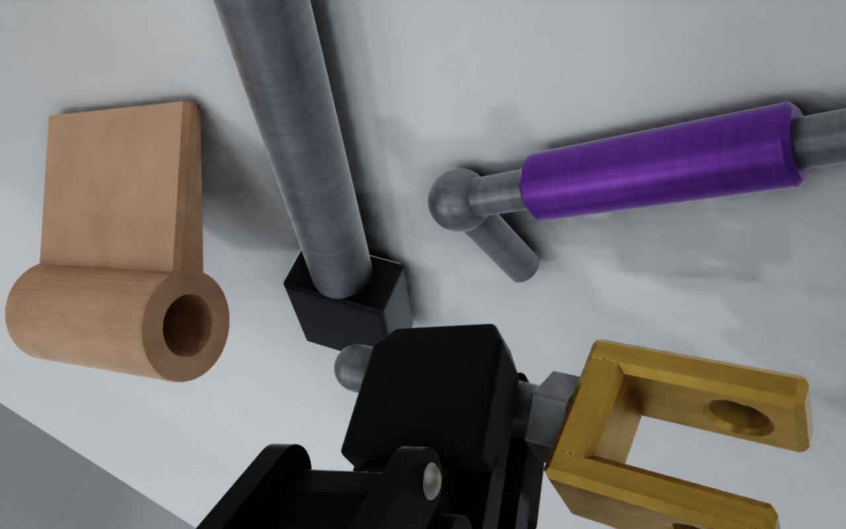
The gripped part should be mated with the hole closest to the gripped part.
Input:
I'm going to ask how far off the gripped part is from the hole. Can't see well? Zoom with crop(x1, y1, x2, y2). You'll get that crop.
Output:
crop(110, 130, 450, 470)
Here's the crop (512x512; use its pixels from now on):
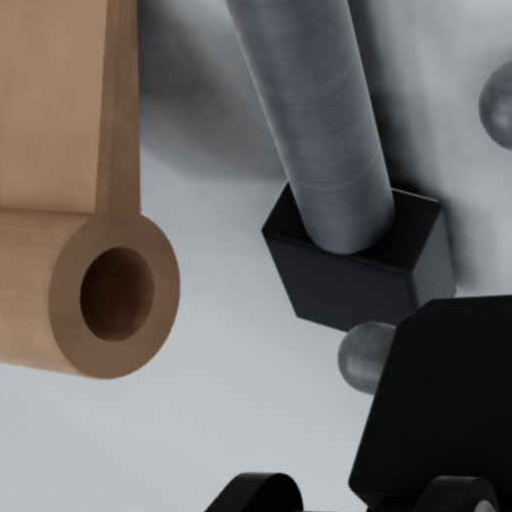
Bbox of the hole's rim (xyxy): [79, 247, 154, 341]

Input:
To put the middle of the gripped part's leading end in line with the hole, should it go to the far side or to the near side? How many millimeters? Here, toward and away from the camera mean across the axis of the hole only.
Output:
Far side, 0.3 mm
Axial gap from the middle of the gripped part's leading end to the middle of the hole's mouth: 33.9 mm
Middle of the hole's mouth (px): (118, 294)
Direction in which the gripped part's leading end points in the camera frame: [-0.82, -0.12, 0.57]
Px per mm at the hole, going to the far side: 6.7

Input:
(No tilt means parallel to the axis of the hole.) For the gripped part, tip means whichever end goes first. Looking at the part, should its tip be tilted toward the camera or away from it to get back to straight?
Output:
toward

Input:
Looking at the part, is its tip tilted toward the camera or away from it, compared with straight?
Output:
away
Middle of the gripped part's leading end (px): (346, 351)
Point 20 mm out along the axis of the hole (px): (247, 309)

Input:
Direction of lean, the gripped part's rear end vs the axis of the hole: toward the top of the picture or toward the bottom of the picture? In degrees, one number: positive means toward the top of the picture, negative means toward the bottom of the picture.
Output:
-5

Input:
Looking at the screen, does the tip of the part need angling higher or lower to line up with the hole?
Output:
Lower
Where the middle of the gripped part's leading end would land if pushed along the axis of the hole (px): (112, 320)
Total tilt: 6 deg
